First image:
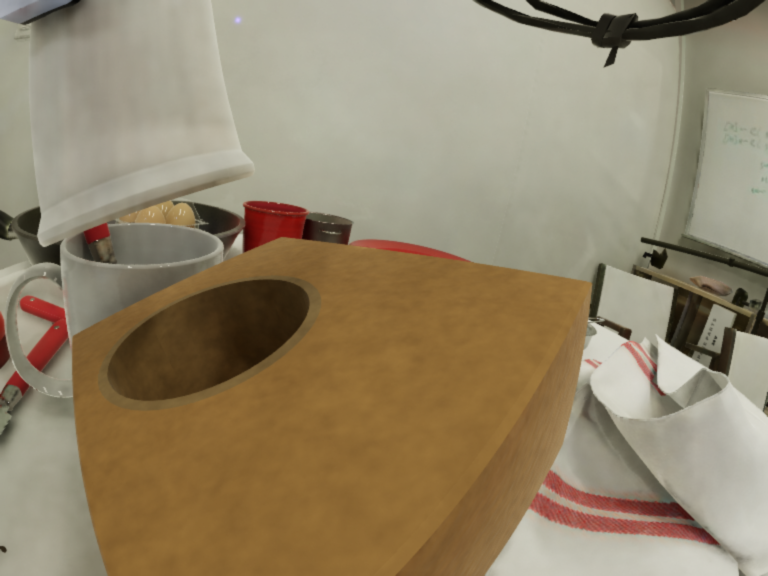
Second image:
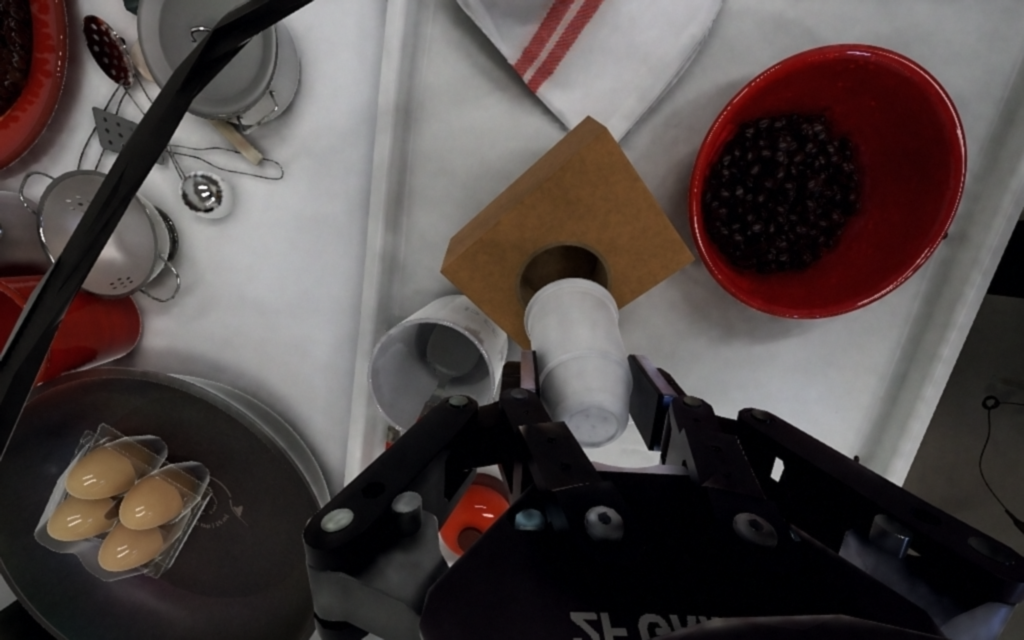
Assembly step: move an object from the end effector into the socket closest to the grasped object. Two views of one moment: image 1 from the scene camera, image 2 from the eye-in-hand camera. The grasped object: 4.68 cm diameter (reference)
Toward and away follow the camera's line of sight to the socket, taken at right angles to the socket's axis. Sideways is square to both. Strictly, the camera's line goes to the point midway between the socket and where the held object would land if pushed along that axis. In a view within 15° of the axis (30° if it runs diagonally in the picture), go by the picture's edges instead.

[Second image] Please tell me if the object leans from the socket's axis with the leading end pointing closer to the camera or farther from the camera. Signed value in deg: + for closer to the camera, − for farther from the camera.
-1
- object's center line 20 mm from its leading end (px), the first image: (128, 111)
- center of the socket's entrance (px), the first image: (203, 327)
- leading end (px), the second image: (570, 318)
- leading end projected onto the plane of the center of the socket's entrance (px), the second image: (563, 291)
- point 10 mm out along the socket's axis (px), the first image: (187, 285)

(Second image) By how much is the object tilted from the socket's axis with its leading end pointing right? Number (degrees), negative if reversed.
+1
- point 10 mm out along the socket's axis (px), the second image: (565, 295)
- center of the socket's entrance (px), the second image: (563, 286)
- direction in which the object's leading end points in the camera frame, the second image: [0.02, -0.54, 0.84]
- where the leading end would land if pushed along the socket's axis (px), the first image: (190, 330)

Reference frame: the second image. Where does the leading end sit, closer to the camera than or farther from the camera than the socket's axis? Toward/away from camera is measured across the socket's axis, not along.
farther

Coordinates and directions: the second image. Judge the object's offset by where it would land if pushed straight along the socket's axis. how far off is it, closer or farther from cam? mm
farther, 3.1 mm
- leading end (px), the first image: (147, 206)
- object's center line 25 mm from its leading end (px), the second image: (576, 348)

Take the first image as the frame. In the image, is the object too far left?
Yes
